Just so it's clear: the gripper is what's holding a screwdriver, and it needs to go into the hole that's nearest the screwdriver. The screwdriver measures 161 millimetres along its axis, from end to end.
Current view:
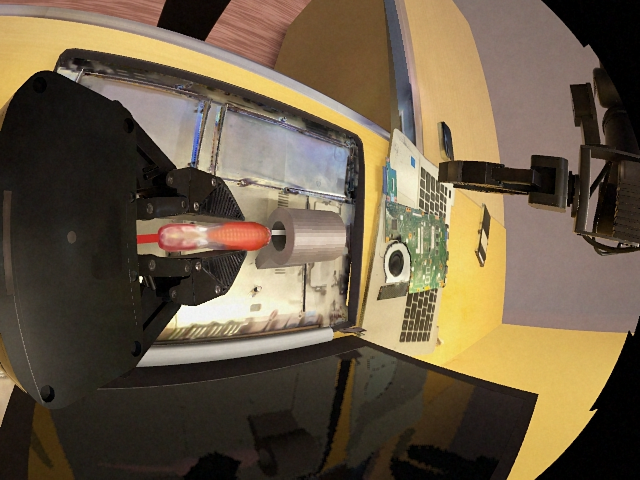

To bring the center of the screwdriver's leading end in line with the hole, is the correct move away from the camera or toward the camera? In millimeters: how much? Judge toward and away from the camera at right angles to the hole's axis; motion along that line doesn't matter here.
Toward, 8.0 mm

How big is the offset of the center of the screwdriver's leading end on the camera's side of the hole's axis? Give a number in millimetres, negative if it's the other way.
-8.0
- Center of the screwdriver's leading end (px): (267, 235)
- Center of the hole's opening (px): (278, 236)
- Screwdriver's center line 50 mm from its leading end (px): (209, 237)
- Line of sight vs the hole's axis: 59 degrees
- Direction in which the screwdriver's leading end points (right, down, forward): [0.77, -0.03, 0.64]
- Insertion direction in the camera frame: [0.77, -0.02, 0.64]
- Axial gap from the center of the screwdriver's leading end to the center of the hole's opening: 5.5 mm
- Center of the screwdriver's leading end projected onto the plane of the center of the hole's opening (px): (273, 235)
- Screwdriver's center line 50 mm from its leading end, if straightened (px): (209, 236)
